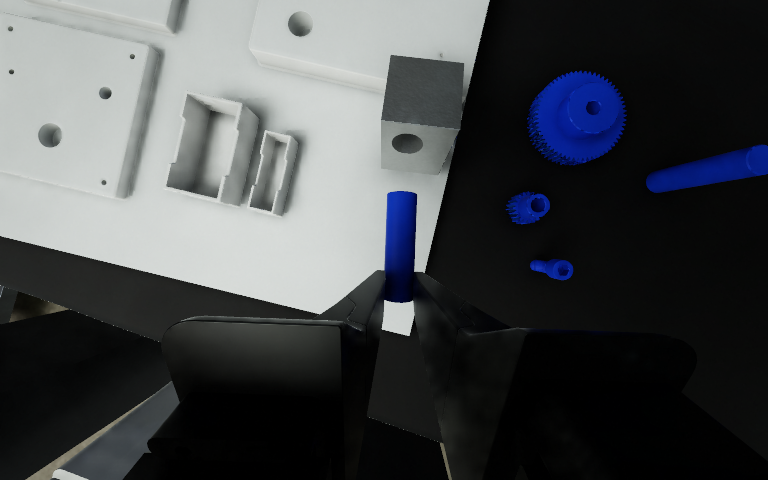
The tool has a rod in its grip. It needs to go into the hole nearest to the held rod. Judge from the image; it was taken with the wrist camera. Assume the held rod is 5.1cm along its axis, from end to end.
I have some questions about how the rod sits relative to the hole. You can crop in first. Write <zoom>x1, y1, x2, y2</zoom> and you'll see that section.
<zoom>260, 50, 550, 340</zoom>
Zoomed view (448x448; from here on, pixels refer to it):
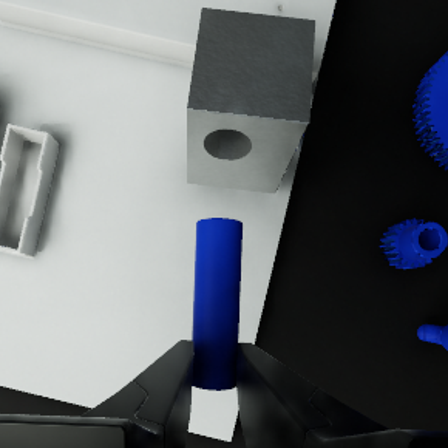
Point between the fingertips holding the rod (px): (211, 357)
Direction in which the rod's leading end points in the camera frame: [0.04, -1.00, 0.01]
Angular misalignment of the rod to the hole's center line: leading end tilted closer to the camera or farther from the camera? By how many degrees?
Closer, 13°
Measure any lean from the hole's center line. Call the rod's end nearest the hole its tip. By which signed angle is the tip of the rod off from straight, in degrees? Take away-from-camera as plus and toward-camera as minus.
-13°
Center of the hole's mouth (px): (227, 145)
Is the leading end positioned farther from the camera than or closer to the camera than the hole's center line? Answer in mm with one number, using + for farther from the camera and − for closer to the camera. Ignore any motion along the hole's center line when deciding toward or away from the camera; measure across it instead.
-9.8
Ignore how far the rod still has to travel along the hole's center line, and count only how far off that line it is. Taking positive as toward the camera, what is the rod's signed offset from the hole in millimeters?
+9.8 mm
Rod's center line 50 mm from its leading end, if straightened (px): (200, 388)
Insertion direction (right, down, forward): [0.12, -0.97, 0.22]
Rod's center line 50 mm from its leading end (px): (213, 384)
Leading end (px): (219, 221)
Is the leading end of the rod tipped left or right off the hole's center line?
Left
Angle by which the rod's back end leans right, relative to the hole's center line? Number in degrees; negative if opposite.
4
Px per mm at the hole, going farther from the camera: 1.8
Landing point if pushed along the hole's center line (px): (230, 127)
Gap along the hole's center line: 33.4 mm
